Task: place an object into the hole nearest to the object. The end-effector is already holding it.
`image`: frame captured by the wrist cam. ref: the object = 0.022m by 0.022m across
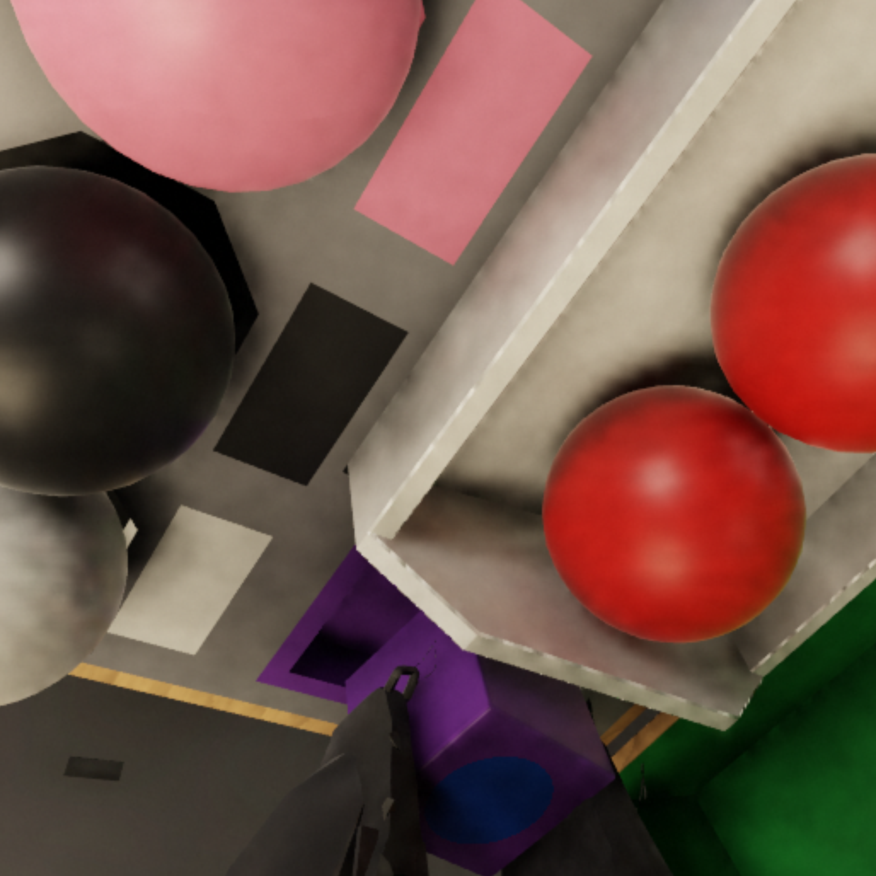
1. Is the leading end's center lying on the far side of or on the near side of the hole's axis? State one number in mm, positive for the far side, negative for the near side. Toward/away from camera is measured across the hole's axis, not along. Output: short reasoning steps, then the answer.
Leading end at [456, 664], hole at [405, 640]
Gap along the axis ≈ 8.1 mm
Pushed straight in, it lands at [447, 620]
Its miss has a component of 11.6 px to the near side
Scale that way ≈ 4.63 px/mm
Offset = 11.6 / 4.63 = 2.5 mm
=> -2.5

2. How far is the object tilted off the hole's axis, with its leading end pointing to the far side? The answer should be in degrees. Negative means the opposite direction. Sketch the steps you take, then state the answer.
Leading end at [456, 664]
20 mm back along its center line: [486, 787]
If it were straight, that would be at [484, 798]
The difference has a component of 9.5 px to the near side
At about 4.68 px/mm, that's 9.5 / 4.68 = 2.0 mm
Its rear end leans asin(2.0 / 20) = 6° that way, so its leading end points to the far side
=> 6

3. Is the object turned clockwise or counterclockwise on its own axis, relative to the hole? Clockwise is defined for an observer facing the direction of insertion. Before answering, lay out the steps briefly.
Across its leading end, its midline runs from [402, 712] to [512, 613]
Matched to the hole, that would run from [414, 717] to [501, 607]
So it's rolled about 11° clockwise
=> clockwise
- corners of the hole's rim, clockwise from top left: [375, 555], [523, 610], [431, 711], [286, 670]
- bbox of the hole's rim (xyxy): [286, 555, 523, 711]
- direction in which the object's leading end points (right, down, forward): [-0.19, -0.50, 0.85]
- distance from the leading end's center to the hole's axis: 6.9 mm
